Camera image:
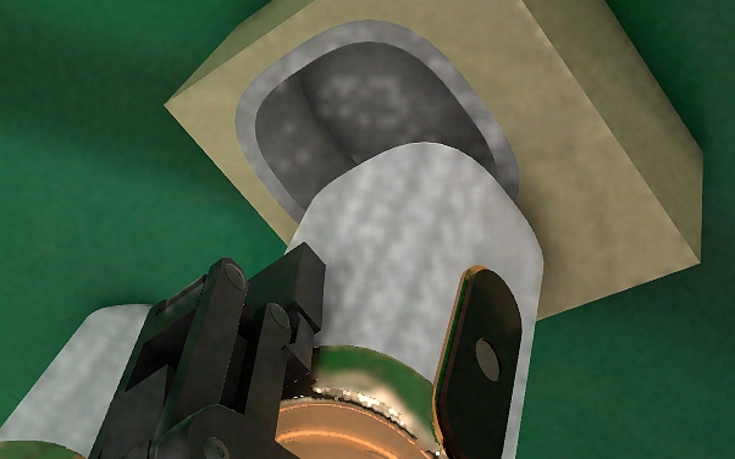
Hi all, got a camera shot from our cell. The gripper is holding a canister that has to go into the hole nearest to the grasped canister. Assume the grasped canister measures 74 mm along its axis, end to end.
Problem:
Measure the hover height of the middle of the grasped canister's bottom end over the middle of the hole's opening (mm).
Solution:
2 mm

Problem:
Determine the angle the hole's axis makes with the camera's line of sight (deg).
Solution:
37 degrees

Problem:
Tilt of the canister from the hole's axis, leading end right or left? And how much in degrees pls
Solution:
left, 2 degrees

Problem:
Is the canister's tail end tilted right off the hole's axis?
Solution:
yes

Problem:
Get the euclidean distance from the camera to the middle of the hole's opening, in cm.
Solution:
20.3 cm

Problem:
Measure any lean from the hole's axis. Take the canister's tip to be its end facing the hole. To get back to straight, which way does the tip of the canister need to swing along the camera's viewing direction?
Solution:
Toward the camera

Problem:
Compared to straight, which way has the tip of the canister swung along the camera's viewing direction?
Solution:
Away from the camera

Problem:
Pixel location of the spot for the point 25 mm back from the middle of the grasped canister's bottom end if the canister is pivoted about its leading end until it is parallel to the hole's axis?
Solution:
[394, 312]

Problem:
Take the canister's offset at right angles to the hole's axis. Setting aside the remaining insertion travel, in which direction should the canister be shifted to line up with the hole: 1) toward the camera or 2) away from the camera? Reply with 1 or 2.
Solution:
1

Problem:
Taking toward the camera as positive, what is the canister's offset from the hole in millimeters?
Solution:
-14 mm

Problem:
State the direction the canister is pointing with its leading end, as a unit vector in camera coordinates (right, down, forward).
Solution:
[0.24, -0.58, 0.78]

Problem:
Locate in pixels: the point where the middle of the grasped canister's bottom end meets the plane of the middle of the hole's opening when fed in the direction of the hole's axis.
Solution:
[426, 235]

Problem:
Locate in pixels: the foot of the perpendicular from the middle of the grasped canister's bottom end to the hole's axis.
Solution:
[370, 160]

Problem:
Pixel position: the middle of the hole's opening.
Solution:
[372, 155]

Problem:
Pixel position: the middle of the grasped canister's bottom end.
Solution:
[424, 240]

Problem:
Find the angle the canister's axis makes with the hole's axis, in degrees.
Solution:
3 degrees
